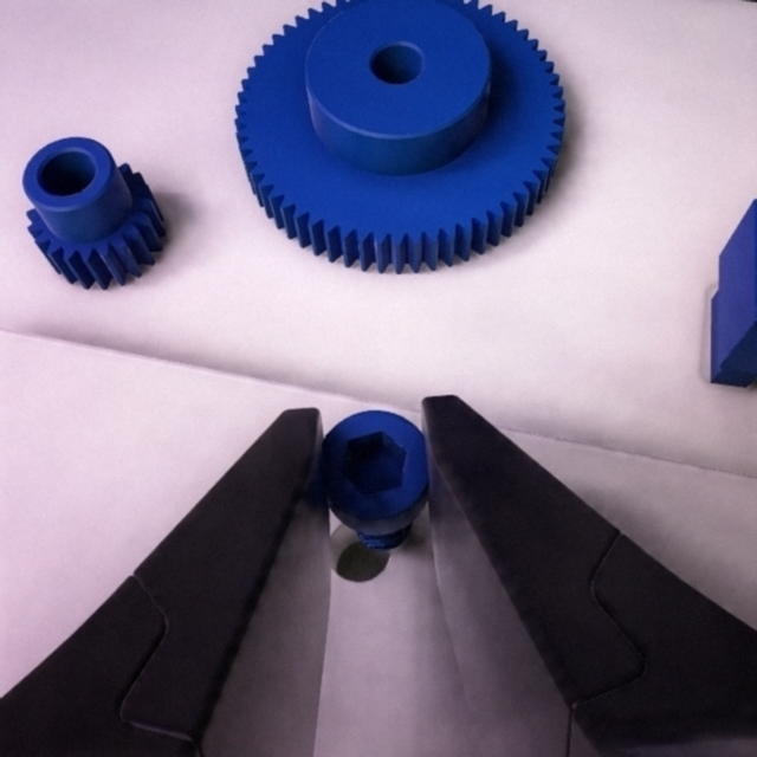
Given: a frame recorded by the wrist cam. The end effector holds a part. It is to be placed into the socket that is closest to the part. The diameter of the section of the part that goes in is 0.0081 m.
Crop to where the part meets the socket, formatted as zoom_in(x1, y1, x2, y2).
zoom_in(260, 440, 470, 650)
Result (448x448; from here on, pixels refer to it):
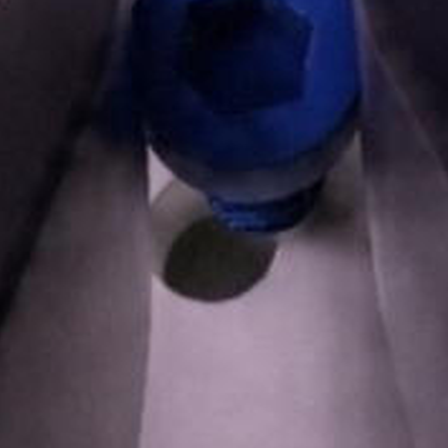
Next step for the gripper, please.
Move the part 4 mm left and 3 mm down in the image. Then push it straight in.
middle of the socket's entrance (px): (212, 233)
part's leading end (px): (262, 174)
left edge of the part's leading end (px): (200, 174)
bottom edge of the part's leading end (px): (263, 236)
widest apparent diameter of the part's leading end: 124 px
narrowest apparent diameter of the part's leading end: 120 px
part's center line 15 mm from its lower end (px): (254, 115)
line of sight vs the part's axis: 13°
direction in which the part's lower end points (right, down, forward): [0.04, 0.39, 0.92]
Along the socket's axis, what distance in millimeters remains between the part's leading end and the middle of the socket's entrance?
Unclear when looking along the axis: roughly 0 to 10 mm. A side view would settle it.
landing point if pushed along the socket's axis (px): (264, 186)
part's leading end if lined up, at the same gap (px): (208, 222)
